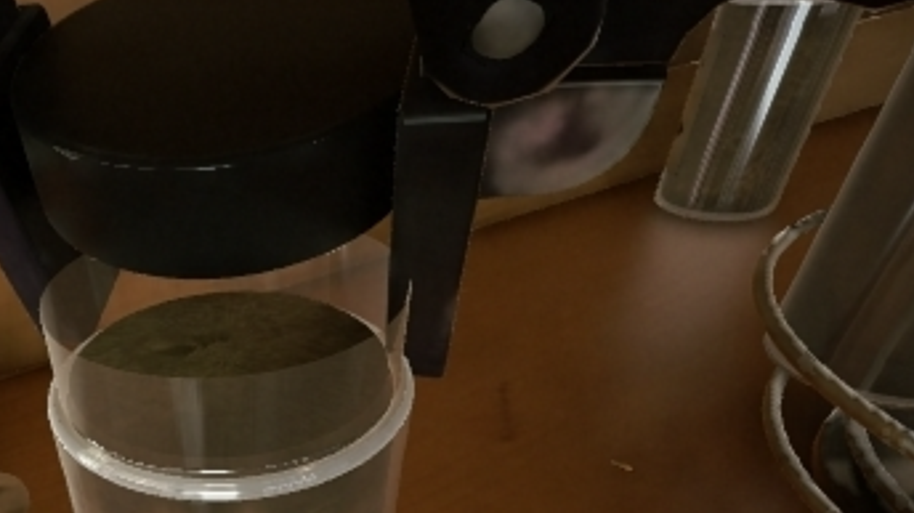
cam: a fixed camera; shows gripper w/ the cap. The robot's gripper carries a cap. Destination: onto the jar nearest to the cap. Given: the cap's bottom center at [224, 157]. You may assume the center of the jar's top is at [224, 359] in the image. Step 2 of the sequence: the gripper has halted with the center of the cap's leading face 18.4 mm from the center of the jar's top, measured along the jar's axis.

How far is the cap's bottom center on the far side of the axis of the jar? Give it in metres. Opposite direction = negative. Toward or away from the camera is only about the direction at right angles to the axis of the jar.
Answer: 0.016

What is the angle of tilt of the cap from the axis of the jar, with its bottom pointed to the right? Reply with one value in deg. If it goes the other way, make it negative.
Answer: 2

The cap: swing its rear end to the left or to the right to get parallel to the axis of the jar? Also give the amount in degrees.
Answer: right, 2 degrees

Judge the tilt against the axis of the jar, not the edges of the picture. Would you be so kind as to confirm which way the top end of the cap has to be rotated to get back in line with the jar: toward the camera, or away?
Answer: Away
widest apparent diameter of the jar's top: 318 px
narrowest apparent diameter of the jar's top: 163 px
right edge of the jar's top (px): [386, 349]
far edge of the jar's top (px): [222, 291]
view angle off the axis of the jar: 60 degrees
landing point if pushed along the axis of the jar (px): [230, 300]
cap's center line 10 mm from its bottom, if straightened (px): [219, 61]
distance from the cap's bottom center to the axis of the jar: 0.016 m
